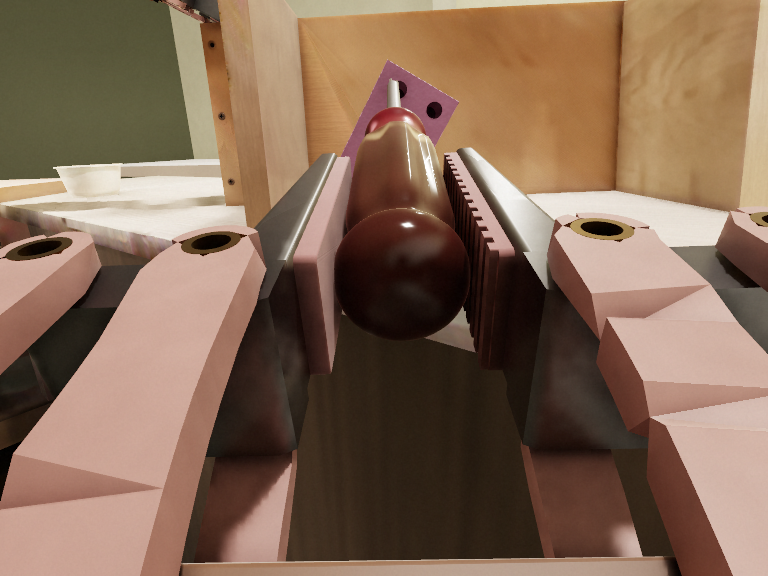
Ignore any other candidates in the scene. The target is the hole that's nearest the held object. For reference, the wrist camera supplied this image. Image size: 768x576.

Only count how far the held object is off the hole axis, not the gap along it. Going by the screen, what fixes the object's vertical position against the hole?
Bring it lower
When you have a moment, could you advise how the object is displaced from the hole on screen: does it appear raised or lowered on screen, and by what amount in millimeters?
Raised, 2 mm
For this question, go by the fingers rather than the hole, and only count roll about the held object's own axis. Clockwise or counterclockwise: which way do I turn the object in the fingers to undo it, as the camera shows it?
counterclockwise
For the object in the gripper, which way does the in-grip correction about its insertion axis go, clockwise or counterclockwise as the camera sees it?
counterclockwise
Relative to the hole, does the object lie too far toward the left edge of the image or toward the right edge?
It lies too far toward the left edge.
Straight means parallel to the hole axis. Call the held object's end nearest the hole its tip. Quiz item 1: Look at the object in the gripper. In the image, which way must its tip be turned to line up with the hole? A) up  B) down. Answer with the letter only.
B
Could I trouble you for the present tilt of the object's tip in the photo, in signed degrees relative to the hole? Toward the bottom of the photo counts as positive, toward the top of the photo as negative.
-16°
